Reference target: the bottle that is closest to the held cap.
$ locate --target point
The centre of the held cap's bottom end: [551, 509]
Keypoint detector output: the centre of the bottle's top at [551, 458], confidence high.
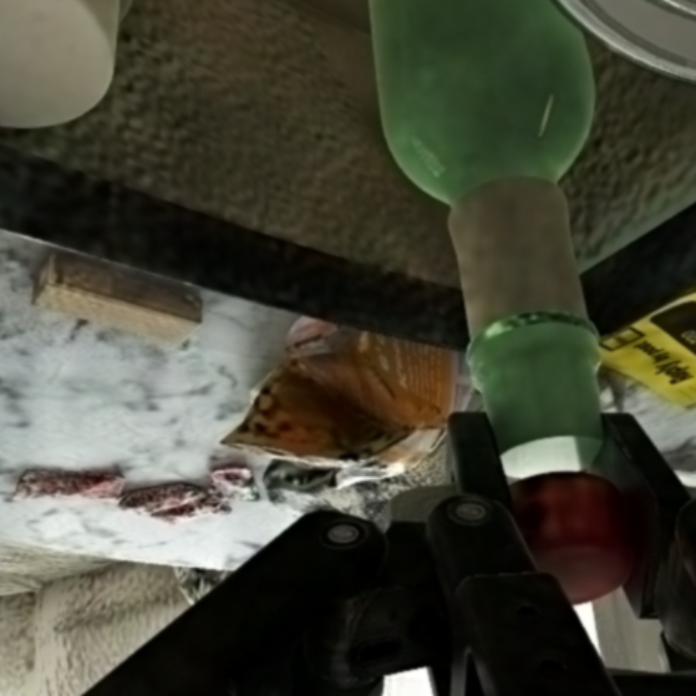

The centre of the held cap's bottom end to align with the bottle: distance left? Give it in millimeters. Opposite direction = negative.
-1.4
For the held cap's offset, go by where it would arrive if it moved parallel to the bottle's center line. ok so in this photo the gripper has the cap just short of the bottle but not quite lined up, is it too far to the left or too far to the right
too far to the left
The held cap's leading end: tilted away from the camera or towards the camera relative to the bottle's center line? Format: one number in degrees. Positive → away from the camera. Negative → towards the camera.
15
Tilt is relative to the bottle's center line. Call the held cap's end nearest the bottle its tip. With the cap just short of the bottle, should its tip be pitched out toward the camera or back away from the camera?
Out toward the camera
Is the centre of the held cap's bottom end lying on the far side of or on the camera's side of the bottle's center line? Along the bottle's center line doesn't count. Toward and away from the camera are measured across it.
camera's side
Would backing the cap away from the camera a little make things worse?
No
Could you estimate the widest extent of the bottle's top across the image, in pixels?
117
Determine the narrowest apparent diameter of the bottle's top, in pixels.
40
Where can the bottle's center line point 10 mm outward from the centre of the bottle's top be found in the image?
[560, 509]
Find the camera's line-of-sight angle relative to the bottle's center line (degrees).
70
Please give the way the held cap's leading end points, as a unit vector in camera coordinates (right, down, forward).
[-0.01, -0.76, 0.65]
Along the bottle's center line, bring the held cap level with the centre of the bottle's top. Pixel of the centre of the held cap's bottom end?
[540, 443]
